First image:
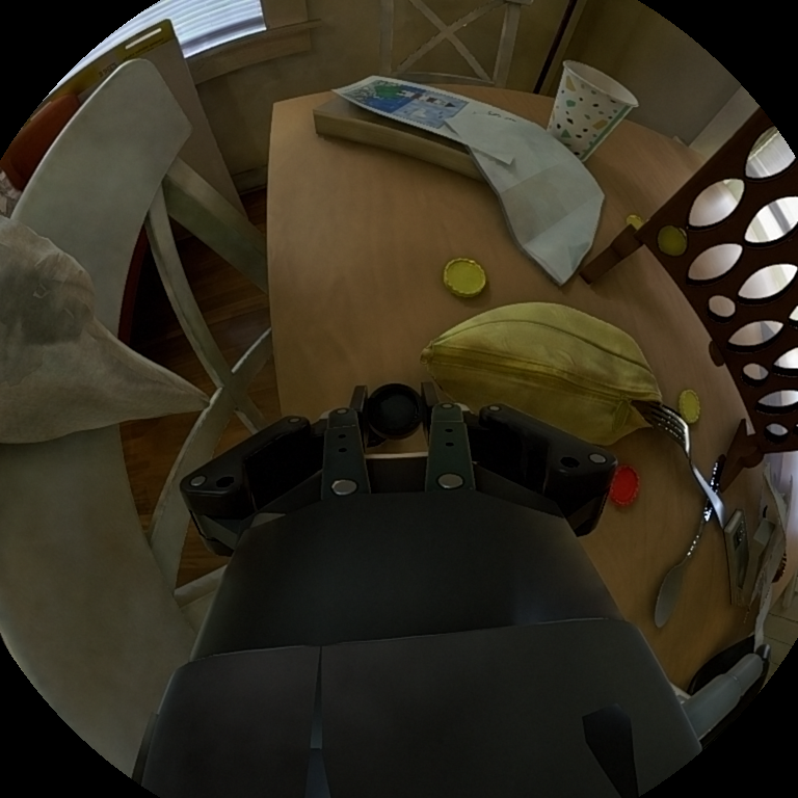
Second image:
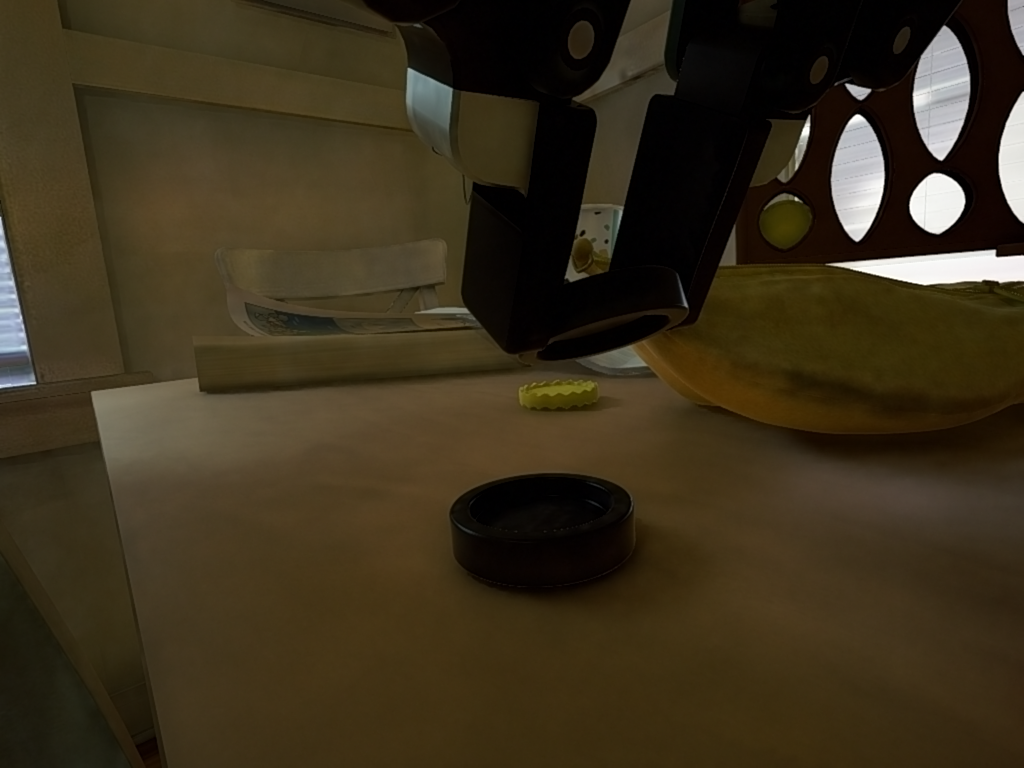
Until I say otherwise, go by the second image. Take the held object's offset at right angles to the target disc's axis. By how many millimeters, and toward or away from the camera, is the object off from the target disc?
11 mm away from the camera.
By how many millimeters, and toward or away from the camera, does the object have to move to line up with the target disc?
11 mm toward the camera.
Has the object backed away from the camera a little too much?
Yes
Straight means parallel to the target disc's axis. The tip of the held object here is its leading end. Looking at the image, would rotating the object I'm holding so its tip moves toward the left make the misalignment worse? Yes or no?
No
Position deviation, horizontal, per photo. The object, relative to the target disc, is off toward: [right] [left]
Right
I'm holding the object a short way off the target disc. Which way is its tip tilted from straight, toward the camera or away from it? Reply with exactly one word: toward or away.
toward
